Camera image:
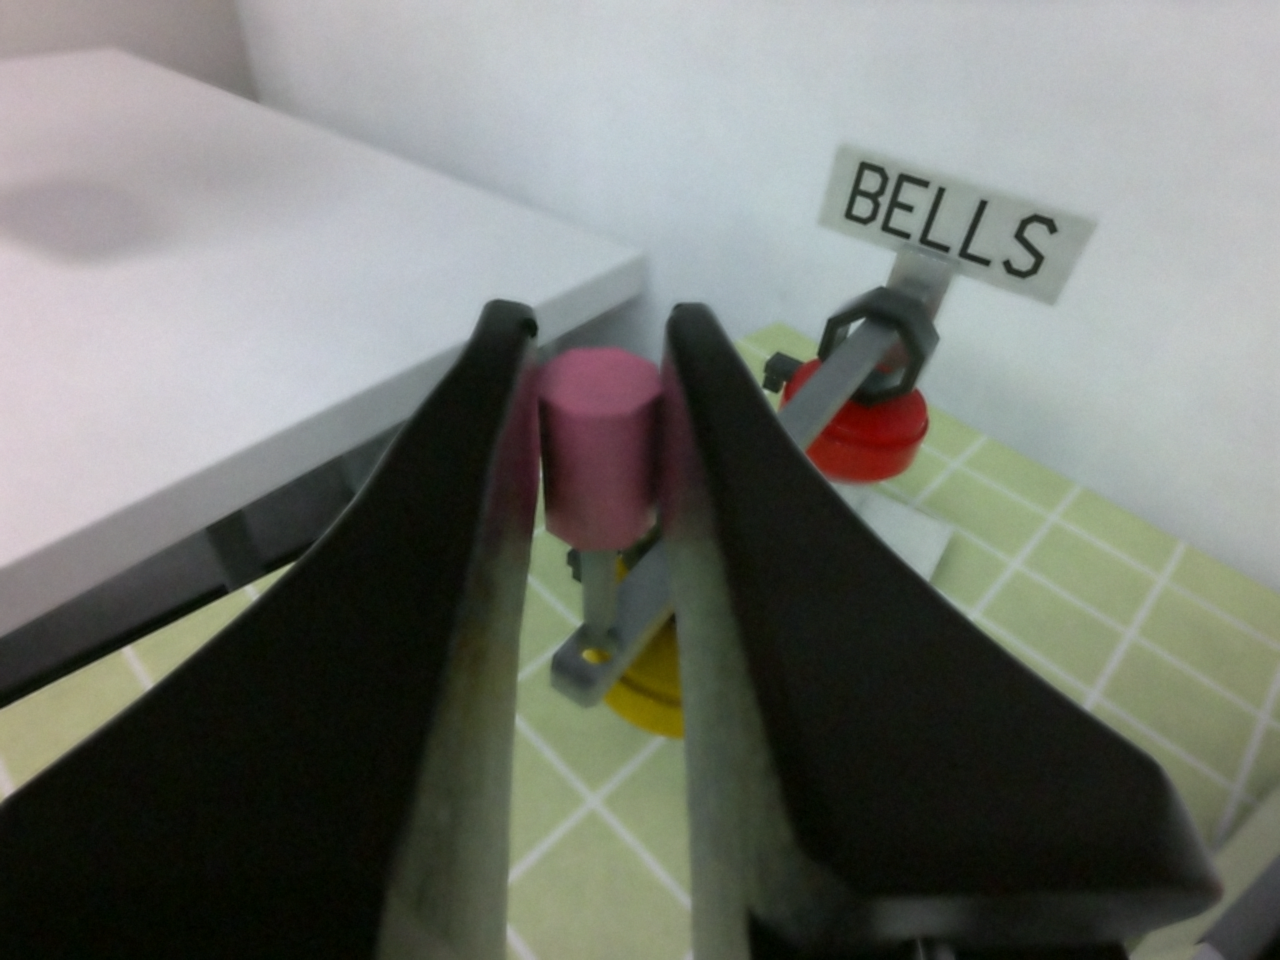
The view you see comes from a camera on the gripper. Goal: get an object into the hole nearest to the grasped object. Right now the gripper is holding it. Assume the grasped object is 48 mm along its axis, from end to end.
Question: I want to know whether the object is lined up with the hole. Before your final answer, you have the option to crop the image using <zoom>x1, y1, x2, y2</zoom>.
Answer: <zoom>500, 480, 720, 700</zoom>
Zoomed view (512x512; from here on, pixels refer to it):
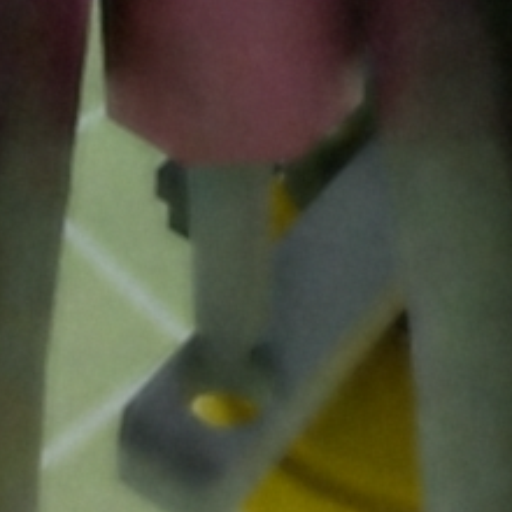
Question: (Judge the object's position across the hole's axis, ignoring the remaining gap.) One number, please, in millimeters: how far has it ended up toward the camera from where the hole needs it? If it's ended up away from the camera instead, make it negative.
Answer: -0.7 mm
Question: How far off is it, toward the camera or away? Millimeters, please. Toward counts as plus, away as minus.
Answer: -0.7 mm
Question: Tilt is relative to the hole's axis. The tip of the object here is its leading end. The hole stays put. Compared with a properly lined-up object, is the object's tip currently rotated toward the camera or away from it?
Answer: The tip is rotated 3° toward the camera.
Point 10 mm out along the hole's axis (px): [235, 293]
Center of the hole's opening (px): [226, 380]
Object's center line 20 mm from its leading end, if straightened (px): [248, 165]
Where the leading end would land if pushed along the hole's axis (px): [228, 372]
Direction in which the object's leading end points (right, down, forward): [-0.04, 0.77, 0.64]
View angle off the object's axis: 39 degrees
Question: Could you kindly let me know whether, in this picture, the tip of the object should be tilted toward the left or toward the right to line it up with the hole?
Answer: The tip should be tilted toward the left.
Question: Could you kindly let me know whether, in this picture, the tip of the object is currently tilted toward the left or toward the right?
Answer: The tip is tilted toward the right.
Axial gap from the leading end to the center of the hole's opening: 0.20 cm
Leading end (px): [229, 355]
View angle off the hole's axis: 35 degrees
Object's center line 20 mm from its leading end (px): [230, 150]
